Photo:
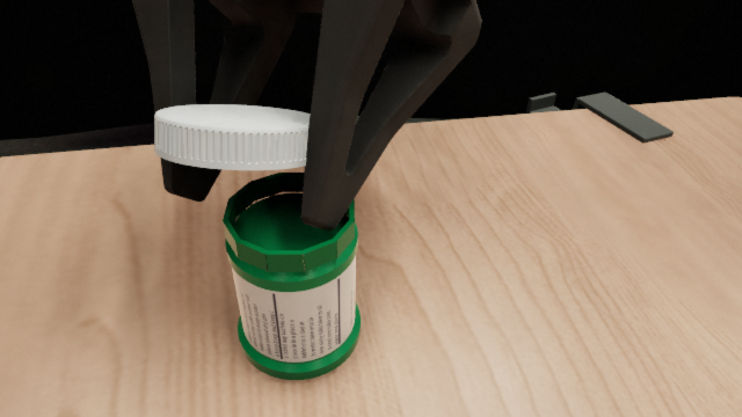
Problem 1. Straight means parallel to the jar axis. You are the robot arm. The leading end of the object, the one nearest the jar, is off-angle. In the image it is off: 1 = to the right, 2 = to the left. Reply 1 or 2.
2
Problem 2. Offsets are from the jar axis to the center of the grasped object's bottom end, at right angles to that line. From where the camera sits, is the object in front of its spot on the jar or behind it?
behind
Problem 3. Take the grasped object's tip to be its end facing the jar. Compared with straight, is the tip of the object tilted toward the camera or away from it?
The tip is tilted 21.4° toward the camera.
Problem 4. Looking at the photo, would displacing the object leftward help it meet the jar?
No
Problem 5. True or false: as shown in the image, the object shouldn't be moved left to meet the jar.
True
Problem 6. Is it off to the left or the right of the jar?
left
